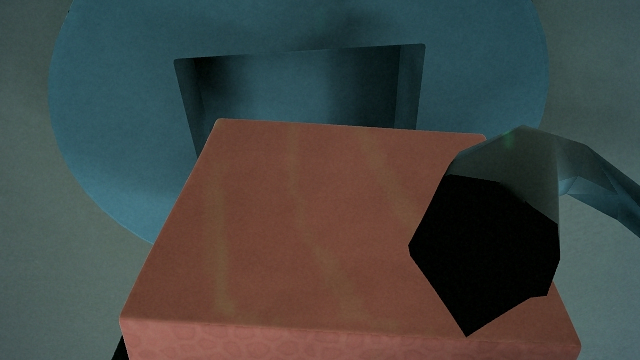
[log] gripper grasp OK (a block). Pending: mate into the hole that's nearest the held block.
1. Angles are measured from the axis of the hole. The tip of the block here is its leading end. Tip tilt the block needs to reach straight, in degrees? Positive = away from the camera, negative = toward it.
-15.2°
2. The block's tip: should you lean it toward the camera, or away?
toward
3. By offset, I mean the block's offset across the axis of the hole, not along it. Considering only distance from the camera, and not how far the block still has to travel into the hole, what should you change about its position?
Move it closer to the camera
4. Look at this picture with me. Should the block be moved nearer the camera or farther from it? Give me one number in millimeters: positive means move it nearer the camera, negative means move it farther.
+5.1 mm
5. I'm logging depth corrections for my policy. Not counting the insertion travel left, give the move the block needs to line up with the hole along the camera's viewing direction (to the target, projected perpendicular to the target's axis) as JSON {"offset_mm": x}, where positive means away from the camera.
{"offset_mm": -5.1}
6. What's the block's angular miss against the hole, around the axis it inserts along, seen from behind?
2.7 degrees clockwise
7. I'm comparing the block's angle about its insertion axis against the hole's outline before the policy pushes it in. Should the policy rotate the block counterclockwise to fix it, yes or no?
Yes.
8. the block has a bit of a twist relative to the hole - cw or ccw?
cw
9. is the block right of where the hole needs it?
yes
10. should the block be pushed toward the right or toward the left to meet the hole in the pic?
toward the left
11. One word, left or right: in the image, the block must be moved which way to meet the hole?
left
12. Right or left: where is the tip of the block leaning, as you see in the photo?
right
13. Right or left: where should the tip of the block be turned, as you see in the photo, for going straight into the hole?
left
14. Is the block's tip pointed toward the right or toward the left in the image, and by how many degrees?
Toward the right, 6.9°
